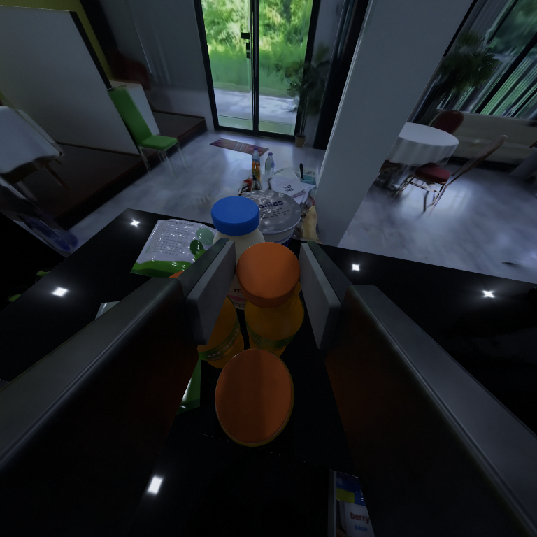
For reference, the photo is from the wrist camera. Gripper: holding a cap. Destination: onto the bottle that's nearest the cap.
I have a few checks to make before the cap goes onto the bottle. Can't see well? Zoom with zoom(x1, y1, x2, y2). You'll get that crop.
zoom(180, 200, 310, 330)
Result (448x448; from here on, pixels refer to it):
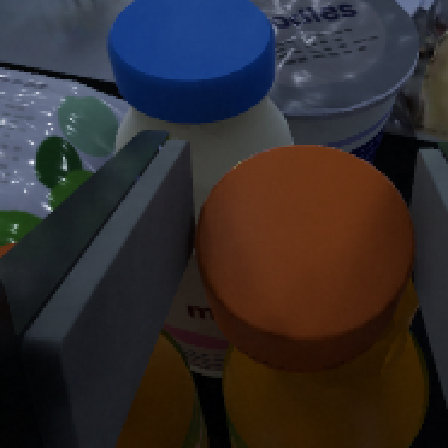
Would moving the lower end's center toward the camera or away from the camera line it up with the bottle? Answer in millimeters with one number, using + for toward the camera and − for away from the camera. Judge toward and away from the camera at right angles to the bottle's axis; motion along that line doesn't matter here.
-2.9
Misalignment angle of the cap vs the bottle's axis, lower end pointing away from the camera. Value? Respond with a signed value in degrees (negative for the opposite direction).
10
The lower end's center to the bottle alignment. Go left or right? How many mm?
7.4 mm right
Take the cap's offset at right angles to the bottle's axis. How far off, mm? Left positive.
7.4 mm
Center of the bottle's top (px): (344, 286)
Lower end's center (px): (302, 279)
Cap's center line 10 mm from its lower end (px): (304, 254)
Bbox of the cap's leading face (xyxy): [207, 196, 397, 374]
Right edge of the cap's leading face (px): (397, 294)
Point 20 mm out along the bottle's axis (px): (358, 218)
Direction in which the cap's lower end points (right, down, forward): [-0.03, 0.44, 0.90]
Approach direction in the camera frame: [-0.06, 0.59, 0.81]
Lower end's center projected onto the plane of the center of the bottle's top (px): (301, 294)
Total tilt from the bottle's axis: 10°
